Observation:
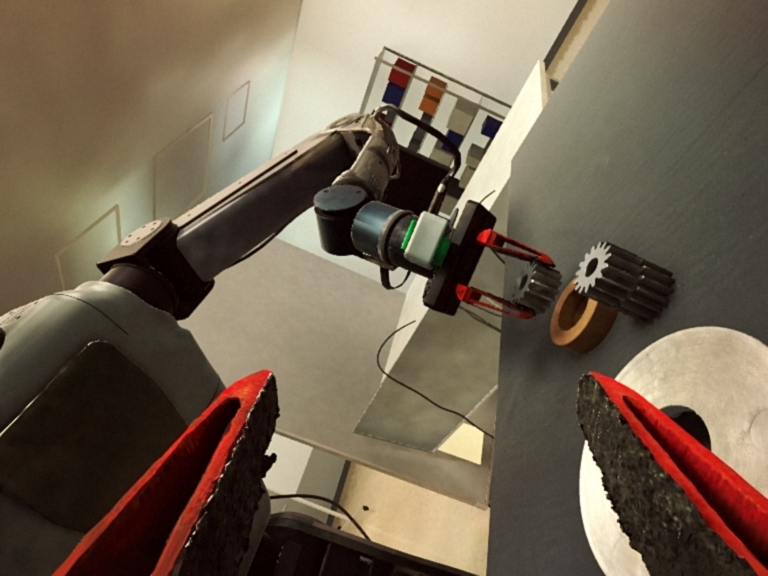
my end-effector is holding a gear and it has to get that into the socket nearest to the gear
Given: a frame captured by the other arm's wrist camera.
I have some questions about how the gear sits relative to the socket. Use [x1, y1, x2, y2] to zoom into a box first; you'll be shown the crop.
[500, 260, 610, 370]
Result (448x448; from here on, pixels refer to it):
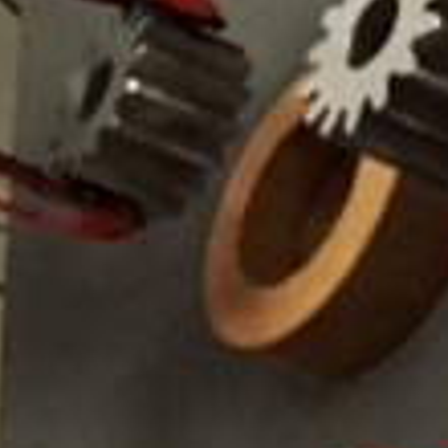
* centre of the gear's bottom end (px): (199, 134)
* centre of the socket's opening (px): (297, 194)
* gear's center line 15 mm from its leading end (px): (137, 108)
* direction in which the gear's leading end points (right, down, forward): [0.92, 0.38, 0.05]
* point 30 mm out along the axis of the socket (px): (175, 140)

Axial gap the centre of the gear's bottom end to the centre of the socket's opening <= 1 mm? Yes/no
no
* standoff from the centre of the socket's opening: 24.4 mm
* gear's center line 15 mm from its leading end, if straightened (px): (138, 107)
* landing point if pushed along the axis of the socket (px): (298, 178)

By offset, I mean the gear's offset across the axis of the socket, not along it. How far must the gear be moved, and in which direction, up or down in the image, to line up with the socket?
3.3 mm down

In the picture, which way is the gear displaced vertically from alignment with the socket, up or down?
Up

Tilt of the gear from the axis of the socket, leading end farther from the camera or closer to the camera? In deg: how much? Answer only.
1° closer
